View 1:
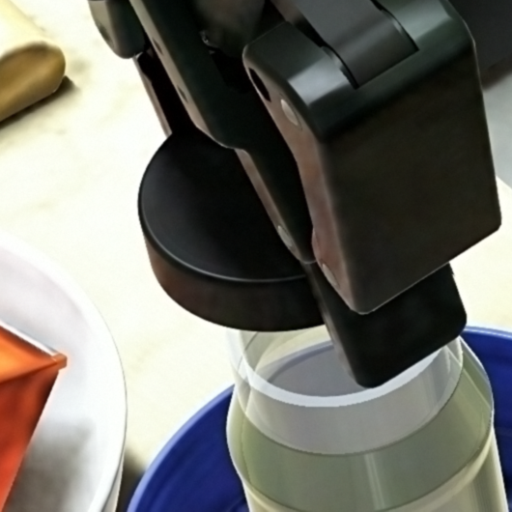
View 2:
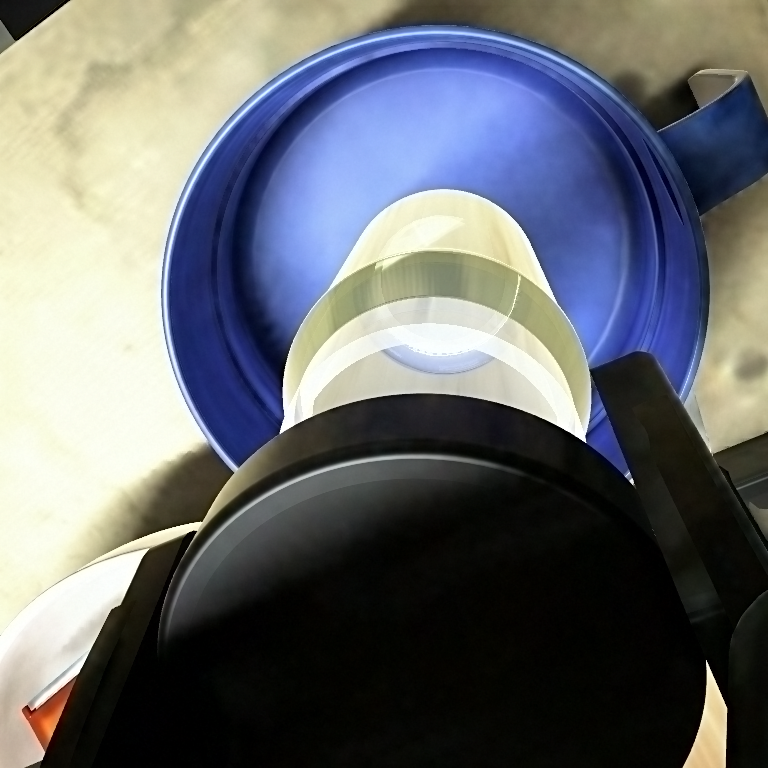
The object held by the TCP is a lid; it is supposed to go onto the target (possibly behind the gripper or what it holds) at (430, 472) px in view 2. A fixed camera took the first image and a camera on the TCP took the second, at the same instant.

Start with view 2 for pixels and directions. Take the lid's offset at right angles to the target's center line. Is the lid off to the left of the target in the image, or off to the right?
It's off to the right.

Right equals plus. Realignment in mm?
-1 mm

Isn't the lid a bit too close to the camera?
No

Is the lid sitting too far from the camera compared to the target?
Yes

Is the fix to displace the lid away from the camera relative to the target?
No
